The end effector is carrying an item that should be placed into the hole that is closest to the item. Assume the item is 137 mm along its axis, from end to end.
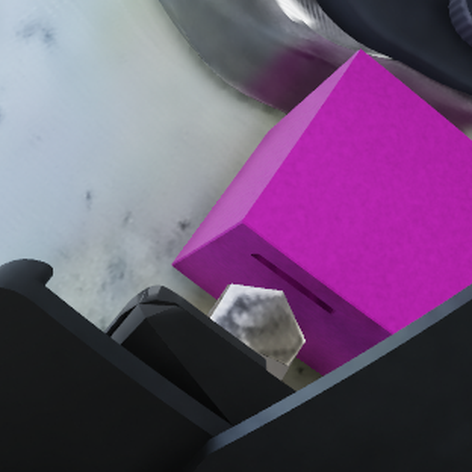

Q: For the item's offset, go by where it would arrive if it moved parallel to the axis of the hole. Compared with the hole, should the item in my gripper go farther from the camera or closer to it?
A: It should go farther from the camera.
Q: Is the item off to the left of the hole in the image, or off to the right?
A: It's off to the left.
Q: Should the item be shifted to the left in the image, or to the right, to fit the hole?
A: It should be shifted to the right.
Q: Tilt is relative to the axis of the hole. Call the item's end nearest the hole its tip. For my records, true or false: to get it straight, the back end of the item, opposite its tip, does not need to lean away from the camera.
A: False
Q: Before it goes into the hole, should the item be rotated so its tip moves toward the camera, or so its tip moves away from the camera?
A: It should be rotated so its tip moves toward the camera.
